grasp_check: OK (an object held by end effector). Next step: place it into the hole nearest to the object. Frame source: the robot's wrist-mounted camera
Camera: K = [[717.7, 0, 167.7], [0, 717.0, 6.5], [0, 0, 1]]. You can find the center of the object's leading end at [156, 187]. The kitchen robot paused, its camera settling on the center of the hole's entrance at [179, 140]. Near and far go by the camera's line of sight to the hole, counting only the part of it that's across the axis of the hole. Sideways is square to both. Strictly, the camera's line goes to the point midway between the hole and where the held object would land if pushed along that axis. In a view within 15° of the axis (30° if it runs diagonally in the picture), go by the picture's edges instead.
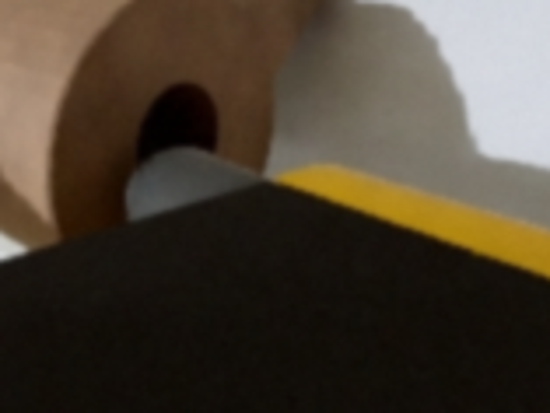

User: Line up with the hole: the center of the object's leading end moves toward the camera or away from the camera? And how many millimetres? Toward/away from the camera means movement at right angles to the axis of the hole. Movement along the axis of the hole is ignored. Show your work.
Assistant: Leading end at [156, 187], hole at [179, 140]
Gap along the axis ≈ 1.3 mm
Pushed straight in, it lands at [151, 185]
Its miss has a component of 12.4 px toward the camera
Scale that way ≈ 3.94 px/mm
Offset = 12.4 / 3.94 = 3.1 mm
Final answer: away, 3.1 mm
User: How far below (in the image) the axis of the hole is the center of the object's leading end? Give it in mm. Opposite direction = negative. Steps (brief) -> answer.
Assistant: Leading end at [156, 187], hole at [179, 140]
Gap along the axis ≈ 1.3 mm
Pushed straight in, it lands at [151, 185]
Its miss has a component of 51.8 px down in the image
Scale that way ≈ 6.01 px/mm
Offset = 51.8 / 6.01 = 8.6 mm
Final answer: 8.6
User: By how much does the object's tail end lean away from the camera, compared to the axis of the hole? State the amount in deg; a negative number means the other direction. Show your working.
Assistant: If it were straight, the object would be seen about 48° from end-on
It's seen about 37° from end-on
Its tail end leans 48 - 37 = 11° toward the camera, so its leading end points away from the camera
Final answer: -11
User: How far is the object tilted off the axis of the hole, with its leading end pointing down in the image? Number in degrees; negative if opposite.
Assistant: -7
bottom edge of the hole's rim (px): [160, 198]
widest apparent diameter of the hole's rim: 118 px
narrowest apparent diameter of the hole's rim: 78 px
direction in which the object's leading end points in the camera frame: [-0.52, -0.12, 0.84]
